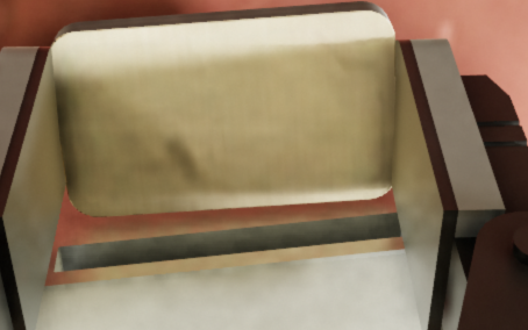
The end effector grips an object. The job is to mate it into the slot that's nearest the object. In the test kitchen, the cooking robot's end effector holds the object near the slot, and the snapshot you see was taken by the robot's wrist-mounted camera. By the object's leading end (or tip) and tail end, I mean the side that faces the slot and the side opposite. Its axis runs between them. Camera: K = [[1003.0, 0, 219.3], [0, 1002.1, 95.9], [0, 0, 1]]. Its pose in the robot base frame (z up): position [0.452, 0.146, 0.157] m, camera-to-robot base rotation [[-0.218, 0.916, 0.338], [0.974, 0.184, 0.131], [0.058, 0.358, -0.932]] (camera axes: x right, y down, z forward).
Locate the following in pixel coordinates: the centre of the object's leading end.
(233, 201)
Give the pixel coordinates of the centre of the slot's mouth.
(232, 241)
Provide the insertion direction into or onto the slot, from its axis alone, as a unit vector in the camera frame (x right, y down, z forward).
[0.08, 0.93, 0.36]
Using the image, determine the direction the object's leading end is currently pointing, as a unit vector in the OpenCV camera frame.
[0.08, 0.93, 0.37]
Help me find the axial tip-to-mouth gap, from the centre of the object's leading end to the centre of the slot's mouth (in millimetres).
2.4
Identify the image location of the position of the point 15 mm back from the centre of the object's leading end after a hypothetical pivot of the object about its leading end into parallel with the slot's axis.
(225, 107)
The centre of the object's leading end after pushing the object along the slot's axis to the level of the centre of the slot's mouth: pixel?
(234, 215)
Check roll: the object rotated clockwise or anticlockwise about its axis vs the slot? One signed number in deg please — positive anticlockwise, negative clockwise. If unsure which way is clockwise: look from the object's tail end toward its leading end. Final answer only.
-4
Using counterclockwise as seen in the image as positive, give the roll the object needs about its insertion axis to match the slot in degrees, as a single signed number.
4
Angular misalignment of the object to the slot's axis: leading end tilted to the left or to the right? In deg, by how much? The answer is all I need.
0 degrees
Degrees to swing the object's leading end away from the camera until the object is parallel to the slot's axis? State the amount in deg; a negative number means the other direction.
0
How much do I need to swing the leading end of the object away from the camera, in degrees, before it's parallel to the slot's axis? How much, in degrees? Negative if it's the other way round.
0
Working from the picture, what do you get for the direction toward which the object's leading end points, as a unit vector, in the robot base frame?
[0.96, 0.30, -0.01]
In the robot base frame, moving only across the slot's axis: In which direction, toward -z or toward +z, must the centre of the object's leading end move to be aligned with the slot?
+z
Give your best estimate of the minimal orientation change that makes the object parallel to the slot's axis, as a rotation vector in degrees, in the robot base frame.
[0, 0, 0]
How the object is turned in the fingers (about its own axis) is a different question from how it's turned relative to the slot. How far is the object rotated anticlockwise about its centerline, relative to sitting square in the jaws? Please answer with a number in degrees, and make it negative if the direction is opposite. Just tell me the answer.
0
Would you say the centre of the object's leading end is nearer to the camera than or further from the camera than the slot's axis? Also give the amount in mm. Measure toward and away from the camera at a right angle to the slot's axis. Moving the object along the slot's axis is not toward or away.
7.7 mm further
